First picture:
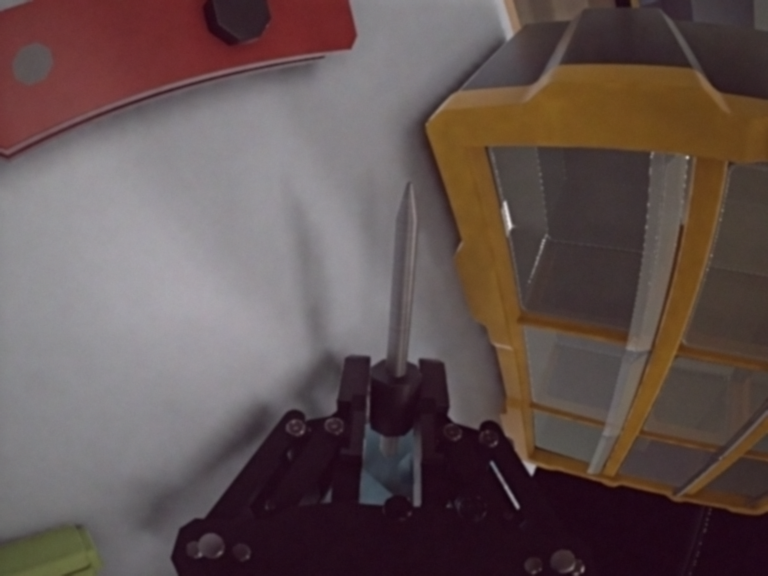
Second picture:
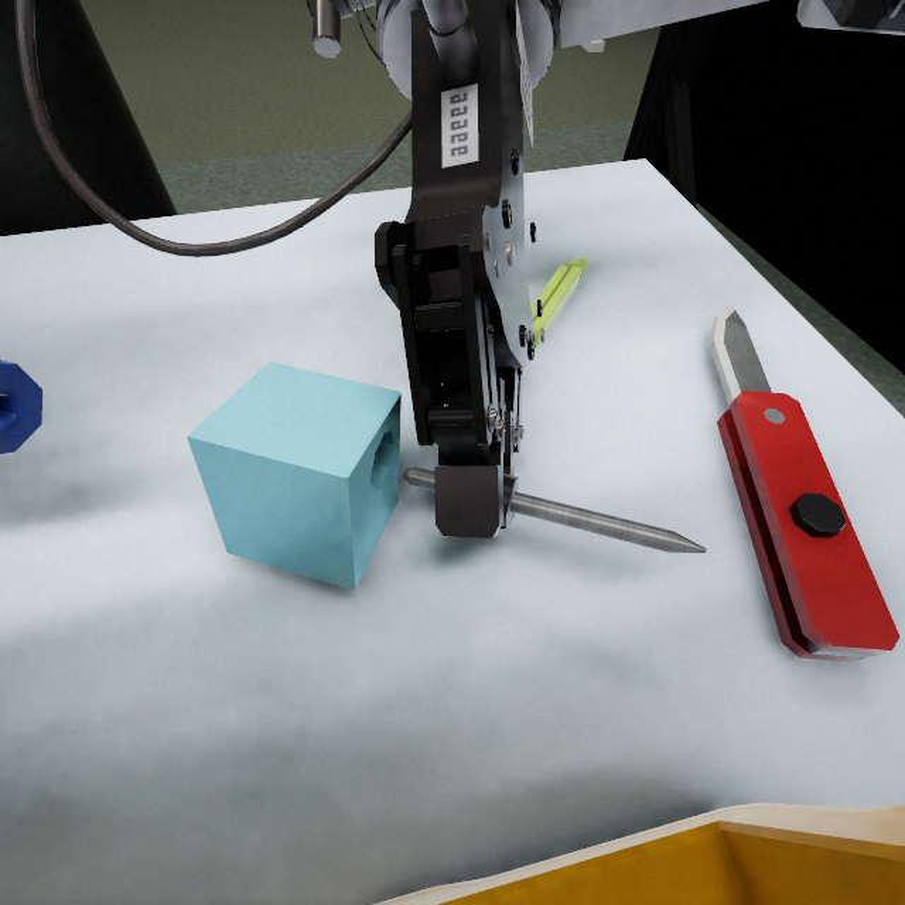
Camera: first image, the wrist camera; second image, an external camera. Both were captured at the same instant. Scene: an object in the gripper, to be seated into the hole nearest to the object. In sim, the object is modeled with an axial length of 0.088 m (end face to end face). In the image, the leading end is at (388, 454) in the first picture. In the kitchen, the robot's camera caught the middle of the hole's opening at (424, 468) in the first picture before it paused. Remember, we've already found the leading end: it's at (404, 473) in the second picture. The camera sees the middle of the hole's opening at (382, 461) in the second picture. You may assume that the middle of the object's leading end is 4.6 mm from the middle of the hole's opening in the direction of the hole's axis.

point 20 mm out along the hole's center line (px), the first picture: (422, 425)
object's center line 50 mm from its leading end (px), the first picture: (399, 324)
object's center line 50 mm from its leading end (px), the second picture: (563, 514)
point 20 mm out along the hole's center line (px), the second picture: (448, 477)
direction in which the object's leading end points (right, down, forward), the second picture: [-0.94, -0.22, 0.27]
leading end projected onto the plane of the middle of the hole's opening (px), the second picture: (390, 470)
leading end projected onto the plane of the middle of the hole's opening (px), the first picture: (389, 463)

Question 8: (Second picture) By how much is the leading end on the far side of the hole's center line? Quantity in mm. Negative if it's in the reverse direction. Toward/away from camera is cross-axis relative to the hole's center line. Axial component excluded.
+12.0

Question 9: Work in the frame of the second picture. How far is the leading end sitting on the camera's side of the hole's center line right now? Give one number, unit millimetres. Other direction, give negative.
-12.0

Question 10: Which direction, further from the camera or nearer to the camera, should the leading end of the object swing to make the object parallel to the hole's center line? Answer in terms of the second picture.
nearer

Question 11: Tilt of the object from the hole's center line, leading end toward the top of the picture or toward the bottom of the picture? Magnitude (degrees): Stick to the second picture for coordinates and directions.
0°

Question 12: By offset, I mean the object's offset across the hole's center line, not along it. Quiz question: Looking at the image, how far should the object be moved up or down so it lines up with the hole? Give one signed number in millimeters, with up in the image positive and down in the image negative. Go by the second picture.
+2.1 mm

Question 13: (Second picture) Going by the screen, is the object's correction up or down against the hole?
The correction is up on the screen.

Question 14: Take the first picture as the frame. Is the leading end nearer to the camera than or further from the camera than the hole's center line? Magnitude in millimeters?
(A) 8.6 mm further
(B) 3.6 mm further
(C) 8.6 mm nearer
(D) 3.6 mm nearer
B

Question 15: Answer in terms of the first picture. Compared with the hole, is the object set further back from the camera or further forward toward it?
Further back
